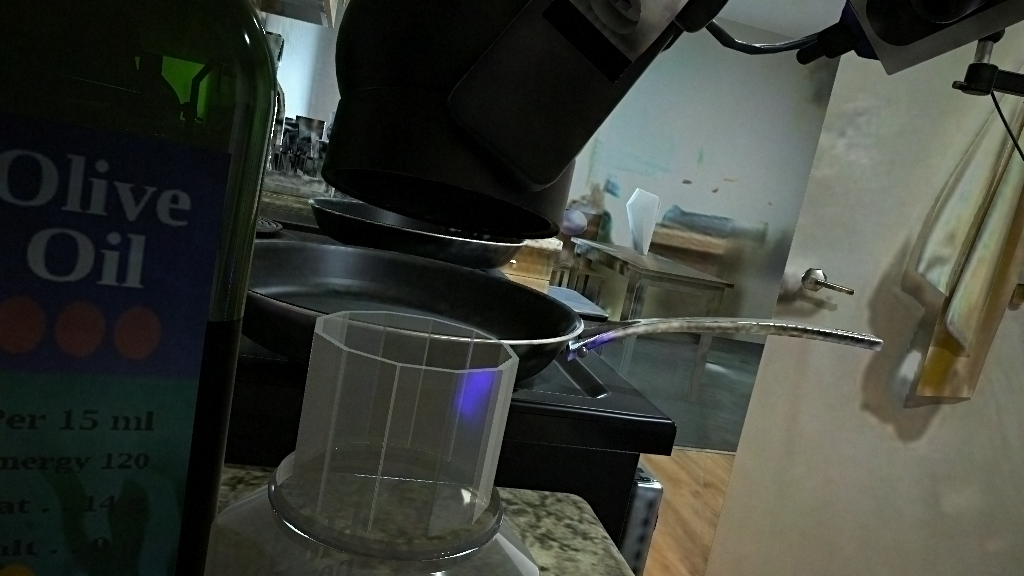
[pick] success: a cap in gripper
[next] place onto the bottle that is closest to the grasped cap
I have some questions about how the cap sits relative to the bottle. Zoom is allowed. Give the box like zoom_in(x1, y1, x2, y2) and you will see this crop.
zoom_in(170, 0, 690, 520)
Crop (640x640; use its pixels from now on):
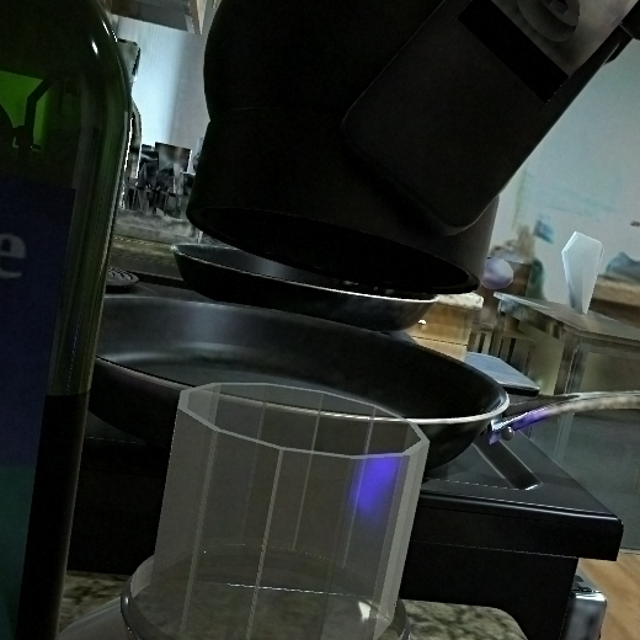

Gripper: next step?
Tilt the cap's top 3° to the left and 14° toward the viewer, pivoting on its bottom. Then slide it straight on.

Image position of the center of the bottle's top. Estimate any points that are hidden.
(305,416)

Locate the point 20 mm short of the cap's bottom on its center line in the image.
(362,136)

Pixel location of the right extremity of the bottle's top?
(428,437)

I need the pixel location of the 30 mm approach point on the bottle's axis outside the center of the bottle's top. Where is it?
(338,234)

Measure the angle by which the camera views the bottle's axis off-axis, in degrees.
76

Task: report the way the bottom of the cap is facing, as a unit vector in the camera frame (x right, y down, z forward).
[-0.21, 0.97, -0.09]

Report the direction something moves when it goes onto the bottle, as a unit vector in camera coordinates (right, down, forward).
[-0.20, 0.97, 0.16]

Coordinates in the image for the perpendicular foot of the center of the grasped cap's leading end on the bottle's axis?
(334,255)

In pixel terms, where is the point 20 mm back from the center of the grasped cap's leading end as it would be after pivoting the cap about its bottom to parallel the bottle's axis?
(358,128)

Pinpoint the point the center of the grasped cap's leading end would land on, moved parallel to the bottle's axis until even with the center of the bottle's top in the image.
(305,416)
